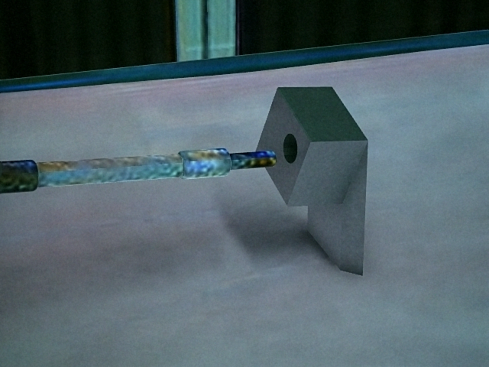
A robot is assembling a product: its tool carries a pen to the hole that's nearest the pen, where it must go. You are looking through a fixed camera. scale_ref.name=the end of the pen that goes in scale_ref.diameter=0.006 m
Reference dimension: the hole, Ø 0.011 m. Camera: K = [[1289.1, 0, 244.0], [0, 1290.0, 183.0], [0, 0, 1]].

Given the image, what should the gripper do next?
Move the pen 0.4 cm toward the top of the picture. Then guide it straight in.
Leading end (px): (273, 158)
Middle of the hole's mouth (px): (290, 148)
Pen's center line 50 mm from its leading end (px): (146, 167)
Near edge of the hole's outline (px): (297, 148)
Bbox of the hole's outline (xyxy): [283, 133, 297, 163]
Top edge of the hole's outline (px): (289, 133)
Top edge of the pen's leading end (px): (273, 150)
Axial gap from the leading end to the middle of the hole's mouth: 0.8 cm
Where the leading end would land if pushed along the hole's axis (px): (292, 158)
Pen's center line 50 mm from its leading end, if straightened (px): (146, 163)
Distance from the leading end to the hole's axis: 0.4 cm
